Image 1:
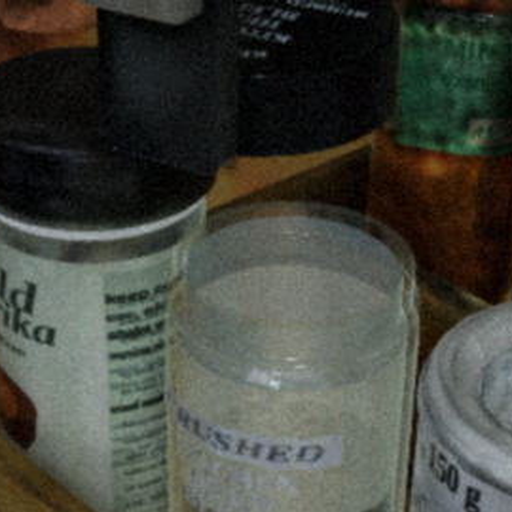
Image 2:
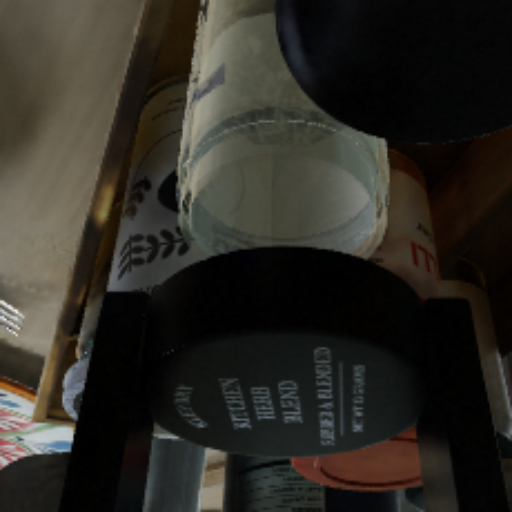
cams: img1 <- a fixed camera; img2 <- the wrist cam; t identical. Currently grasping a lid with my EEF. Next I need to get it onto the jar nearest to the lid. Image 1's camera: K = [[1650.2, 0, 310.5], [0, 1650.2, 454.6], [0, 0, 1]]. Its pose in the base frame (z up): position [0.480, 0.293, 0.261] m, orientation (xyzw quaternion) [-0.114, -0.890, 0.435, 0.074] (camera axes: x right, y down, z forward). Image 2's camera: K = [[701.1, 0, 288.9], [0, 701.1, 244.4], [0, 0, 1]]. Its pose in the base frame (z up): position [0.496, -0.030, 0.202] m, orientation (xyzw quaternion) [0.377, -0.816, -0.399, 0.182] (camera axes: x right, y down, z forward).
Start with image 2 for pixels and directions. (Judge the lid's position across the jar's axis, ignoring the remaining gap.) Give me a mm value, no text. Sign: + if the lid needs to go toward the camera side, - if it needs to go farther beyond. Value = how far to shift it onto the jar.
-8.8
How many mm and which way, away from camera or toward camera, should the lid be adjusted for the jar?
8.8 mm away from the camera.
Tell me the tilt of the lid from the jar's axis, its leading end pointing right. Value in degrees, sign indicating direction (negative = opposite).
0
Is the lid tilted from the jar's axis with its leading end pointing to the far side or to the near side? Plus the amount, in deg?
0°
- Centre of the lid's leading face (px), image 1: (254,90)
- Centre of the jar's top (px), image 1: (293,260)
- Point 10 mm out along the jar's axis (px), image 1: (295,211)
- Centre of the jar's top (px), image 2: (282,226)
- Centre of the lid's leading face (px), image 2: (285,329)
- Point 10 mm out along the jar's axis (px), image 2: (282,264)
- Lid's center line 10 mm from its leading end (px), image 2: (285,381)
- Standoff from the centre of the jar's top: 30.7 mm
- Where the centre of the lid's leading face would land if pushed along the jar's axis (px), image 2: (286,199)
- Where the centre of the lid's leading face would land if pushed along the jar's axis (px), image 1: (252,246)
